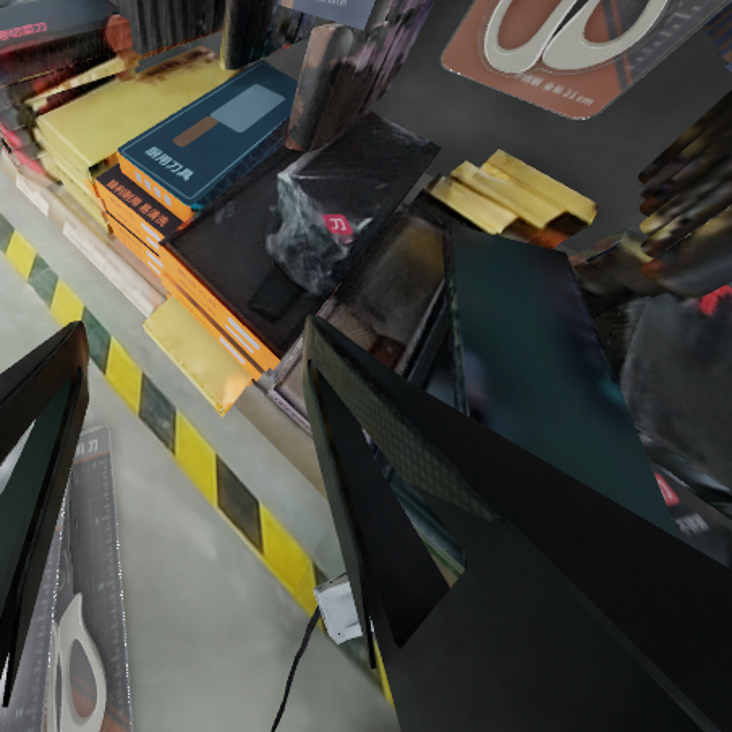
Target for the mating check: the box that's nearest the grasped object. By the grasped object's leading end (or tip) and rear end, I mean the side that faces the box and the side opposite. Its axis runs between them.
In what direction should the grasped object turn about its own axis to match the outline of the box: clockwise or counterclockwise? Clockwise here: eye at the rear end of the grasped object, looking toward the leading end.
clockwise

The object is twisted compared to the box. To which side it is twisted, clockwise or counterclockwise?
Counterclockwise

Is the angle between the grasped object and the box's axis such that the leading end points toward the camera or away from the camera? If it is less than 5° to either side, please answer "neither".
neither

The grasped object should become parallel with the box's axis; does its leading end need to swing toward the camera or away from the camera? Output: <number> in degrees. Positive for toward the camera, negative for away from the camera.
+2

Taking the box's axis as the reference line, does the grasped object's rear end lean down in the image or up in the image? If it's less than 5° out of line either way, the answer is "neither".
up

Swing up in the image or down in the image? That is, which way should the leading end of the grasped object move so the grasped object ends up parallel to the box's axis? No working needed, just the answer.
up

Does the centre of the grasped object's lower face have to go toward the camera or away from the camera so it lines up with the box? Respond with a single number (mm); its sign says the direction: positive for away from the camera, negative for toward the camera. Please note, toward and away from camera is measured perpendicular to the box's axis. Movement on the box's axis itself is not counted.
+2

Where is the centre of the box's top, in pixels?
(506, 380)

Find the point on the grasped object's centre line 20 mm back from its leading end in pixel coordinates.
(538, 368)

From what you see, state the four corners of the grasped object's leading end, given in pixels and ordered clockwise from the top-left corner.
(440, 233), (551, 263), (707, 710), (465, 583)

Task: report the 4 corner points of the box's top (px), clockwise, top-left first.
(487, 242), (597, 305), (544, 648), (376, 487)

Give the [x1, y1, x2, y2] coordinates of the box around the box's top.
[376, 242, 597, 648]

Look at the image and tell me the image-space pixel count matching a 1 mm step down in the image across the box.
1.4

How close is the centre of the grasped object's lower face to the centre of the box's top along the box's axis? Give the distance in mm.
18 mm

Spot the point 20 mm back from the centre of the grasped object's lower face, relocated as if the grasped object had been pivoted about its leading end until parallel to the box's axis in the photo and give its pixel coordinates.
(540, 371)

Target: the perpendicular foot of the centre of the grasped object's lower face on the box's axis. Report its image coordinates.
(522, 376)

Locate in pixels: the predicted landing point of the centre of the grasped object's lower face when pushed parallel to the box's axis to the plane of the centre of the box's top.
(504, 380)
